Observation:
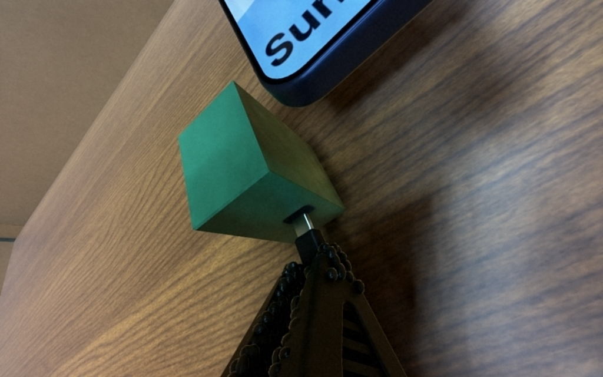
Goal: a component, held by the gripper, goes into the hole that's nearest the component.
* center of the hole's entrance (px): [298, 214]
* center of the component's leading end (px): [299, 216]
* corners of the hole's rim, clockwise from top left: [281, 221], [306, 204], [315, 208], [292, 224]
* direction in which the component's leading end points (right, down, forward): [-0.37, -0.83, 0.42]
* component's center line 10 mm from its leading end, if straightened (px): [308, 238]
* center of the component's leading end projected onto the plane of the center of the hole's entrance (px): [298, 215]
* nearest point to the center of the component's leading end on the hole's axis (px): [299, 216]
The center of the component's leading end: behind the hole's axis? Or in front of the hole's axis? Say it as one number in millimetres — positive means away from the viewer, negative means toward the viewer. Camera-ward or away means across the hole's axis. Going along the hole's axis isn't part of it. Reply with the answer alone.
+0.3
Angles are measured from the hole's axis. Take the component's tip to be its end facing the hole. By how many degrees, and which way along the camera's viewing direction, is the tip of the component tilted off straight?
5° toward the camera
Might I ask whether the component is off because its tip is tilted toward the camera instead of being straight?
Yes
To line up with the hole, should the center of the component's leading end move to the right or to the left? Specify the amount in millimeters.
right, 0.2 mm
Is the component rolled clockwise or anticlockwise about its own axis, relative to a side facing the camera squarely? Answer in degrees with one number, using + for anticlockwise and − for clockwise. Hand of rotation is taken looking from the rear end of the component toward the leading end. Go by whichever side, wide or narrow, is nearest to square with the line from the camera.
+36
